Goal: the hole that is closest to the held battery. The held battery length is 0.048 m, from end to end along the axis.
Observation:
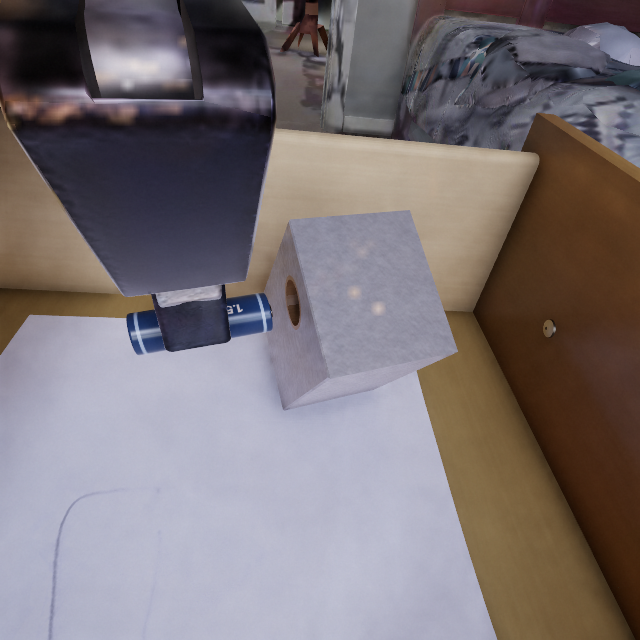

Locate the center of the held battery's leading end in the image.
(271, 311)

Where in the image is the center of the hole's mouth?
(292, 303)

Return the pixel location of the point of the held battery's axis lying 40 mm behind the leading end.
(157, 332)

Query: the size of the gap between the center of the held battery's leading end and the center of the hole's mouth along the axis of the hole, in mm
8.3 mm

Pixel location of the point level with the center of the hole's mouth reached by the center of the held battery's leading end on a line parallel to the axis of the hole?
(292, 308)

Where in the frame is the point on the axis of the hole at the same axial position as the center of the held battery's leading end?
(270, 306)

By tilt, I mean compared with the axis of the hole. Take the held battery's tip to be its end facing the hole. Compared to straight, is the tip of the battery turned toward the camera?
Yes

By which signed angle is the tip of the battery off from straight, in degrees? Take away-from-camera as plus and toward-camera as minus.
-3.6°

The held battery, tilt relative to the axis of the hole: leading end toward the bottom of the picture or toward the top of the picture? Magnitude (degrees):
up, 1.8 deg

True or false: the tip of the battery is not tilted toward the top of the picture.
False

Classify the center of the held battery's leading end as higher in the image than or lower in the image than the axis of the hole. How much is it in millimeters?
lower, 2.0 mm

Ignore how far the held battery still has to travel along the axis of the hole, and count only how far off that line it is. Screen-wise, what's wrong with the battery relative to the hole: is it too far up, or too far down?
It's too far down on the screen.

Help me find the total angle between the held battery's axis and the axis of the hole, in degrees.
4.0 deg
